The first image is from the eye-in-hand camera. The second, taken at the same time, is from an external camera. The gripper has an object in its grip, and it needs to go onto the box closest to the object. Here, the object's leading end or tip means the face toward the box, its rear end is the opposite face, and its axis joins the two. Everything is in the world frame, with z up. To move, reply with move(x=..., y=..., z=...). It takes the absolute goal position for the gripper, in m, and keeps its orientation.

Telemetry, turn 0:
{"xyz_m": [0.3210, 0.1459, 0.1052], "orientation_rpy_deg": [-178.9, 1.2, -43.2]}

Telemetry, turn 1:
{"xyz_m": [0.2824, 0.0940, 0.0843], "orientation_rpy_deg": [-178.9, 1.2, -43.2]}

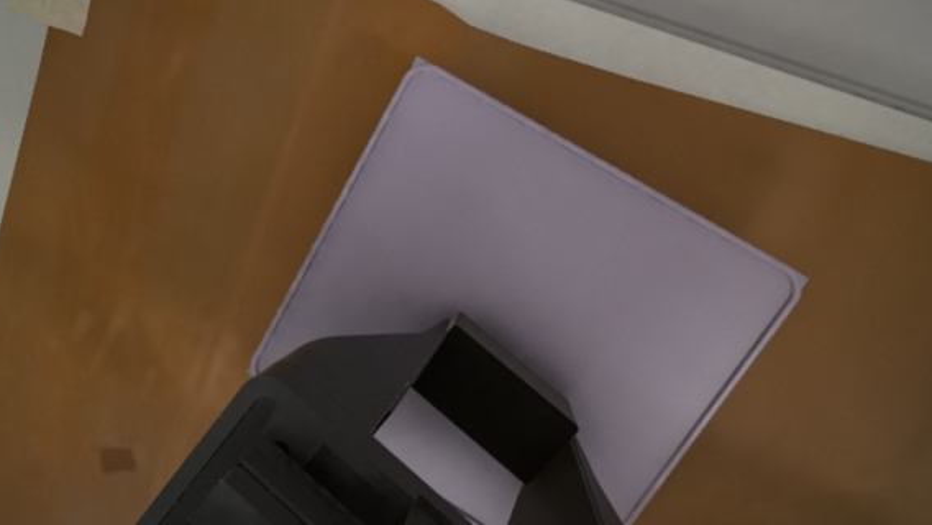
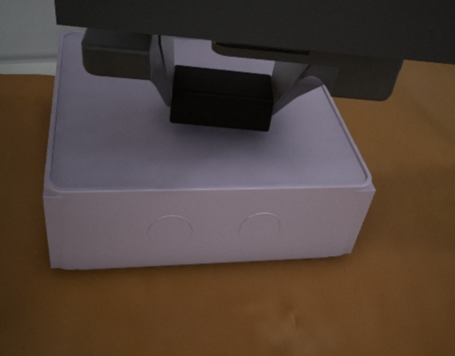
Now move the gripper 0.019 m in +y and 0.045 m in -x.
move(x=0.2374, y=0.1130, z=0.0843)
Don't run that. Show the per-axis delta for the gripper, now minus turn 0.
[-0.0386, -0.0519, -0.0209]
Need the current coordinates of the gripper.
[0.2824, 0.0940, 0.0843]
